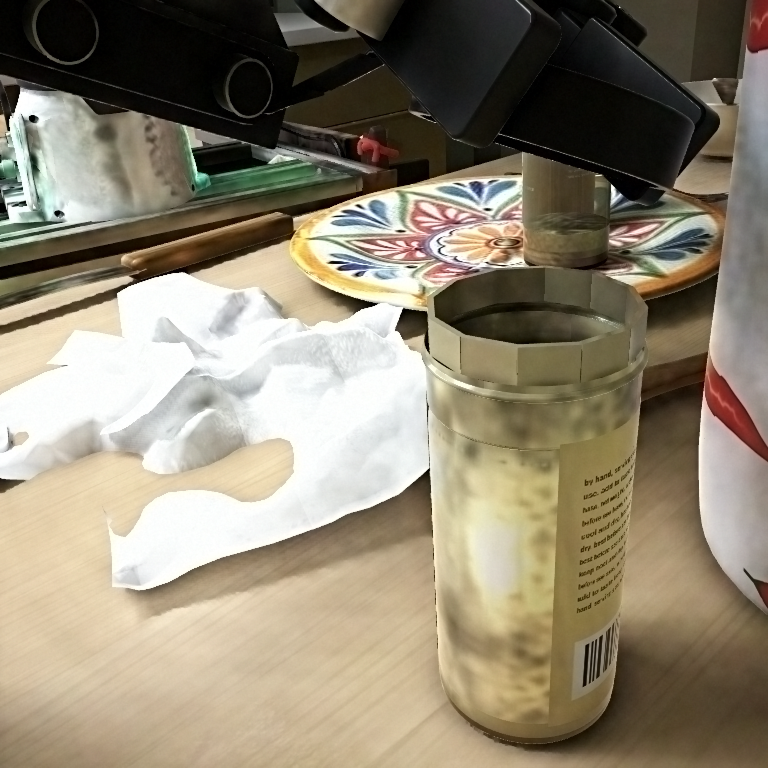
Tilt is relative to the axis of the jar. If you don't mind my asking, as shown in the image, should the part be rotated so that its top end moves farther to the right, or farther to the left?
Its top end should move 17.8° farther to the left.

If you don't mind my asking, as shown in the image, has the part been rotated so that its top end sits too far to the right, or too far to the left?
Its top end sits 17.8° too far to the right.

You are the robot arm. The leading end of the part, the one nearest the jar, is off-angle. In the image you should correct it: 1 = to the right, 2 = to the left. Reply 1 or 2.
1

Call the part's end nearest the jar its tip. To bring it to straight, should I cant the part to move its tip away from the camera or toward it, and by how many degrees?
Tip away from the camera, 14.0°
